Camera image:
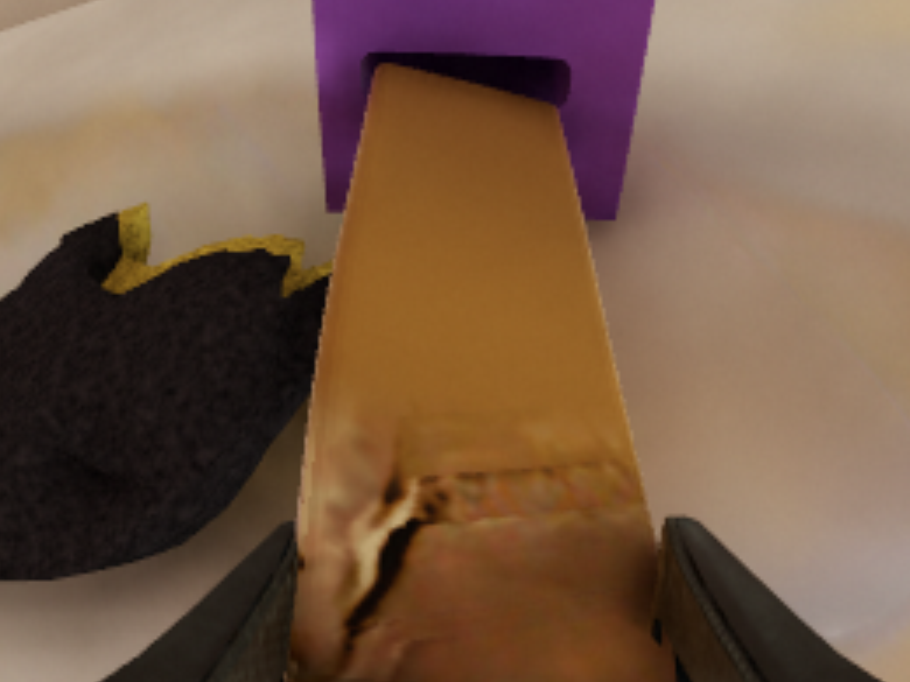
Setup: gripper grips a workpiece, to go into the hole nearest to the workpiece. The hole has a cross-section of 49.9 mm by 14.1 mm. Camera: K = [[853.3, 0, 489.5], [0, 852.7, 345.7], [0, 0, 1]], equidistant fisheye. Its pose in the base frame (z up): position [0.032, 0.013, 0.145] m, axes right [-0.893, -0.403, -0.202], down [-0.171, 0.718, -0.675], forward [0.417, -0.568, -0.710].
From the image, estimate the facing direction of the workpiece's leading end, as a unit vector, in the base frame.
[0.46, -0.88, -0.07]
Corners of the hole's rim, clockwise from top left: [359, 51], [573, 58], [567, 109], [361, 103]
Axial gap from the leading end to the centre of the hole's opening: 2.2 mm
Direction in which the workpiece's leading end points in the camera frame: [-0.04, -0.67, 0.74]
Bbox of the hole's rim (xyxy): [359, 51, 573, 109]
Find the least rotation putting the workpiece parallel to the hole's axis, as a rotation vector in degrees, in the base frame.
[-4, -2, -2]
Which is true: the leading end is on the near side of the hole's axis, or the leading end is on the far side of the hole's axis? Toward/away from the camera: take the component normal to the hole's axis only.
Far side
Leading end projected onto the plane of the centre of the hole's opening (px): [465, 90]
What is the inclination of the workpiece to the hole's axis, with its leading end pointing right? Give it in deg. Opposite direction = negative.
-1.3
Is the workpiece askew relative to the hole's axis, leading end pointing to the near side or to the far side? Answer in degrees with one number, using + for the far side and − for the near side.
4.4
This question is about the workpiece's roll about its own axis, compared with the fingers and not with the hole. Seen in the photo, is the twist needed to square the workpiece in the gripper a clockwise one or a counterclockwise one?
It's a counterclockwise twist.
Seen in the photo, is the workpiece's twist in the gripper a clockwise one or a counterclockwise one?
It's a clockwise twist.
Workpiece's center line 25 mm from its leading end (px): [467, 144]
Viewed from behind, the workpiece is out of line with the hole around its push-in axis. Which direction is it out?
Clockwise
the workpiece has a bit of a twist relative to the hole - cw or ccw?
cw
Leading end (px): [465, 94]
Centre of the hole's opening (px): [465, 79]
